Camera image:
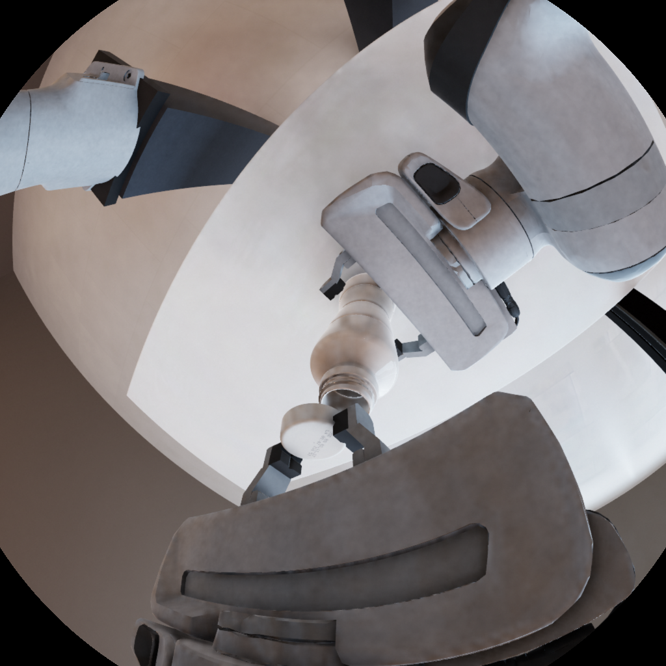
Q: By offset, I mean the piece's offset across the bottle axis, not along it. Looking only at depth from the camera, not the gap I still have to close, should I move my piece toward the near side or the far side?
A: Toward the near side.

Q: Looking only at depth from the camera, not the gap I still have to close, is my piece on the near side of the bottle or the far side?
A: It's on the far side.

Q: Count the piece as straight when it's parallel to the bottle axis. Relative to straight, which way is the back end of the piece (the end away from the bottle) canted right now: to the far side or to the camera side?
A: Camera side

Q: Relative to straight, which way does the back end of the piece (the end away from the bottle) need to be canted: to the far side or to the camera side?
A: Far side

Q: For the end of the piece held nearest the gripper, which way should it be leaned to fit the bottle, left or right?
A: left

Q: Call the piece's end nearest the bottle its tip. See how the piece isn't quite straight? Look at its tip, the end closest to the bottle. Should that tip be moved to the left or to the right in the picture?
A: Right

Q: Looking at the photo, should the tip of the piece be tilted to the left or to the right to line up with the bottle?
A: To the right.

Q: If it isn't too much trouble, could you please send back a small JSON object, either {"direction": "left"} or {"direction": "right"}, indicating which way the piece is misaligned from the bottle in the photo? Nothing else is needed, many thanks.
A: {"direction": "left"}

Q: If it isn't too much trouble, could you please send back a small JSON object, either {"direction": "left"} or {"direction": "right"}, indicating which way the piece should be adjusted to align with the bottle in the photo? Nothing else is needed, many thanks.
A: {"direction": "right"}
